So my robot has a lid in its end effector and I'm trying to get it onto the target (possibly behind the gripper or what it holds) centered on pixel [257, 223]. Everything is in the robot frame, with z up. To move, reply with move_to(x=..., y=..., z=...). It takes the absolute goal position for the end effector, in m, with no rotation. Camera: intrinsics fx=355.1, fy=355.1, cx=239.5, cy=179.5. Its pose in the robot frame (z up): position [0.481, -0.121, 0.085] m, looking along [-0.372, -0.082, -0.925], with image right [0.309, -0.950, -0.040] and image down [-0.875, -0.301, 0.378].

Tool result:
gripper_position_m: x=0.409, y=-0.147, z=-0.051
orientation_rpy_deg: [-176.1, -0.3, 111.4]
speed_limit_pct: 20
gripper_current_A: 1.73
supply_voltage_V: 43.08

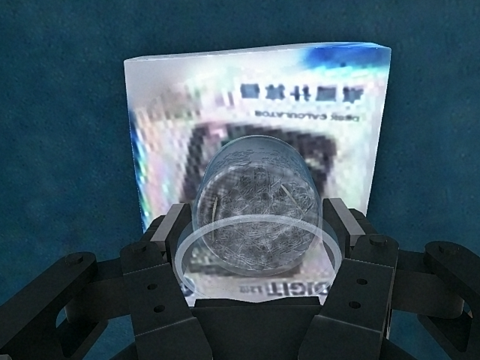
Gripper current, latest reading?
1.73 A
